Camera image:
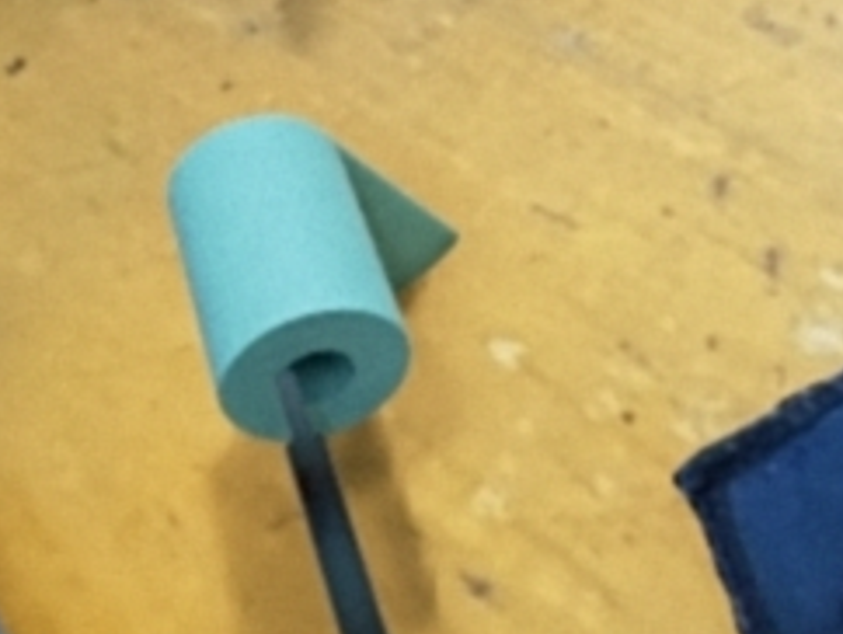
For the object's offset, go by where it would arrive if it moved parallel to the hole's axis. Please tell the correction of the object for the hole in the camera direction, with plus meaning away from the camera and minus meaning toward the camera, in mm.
+4 mm
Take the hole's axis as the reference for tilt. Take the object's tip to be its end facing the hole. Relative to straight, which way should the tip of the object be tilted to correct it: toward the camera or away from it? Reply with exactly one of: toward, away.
away
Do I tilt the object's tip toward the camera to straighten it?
No.
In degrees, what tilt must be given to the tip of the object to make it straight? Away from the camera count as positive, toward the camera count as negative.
+5°
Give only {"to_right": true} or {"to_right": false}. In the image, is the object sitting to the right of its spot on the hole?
{"to_right": false}
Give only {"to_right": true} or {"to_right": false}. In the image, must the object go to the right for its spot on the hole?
{"to_right": true}
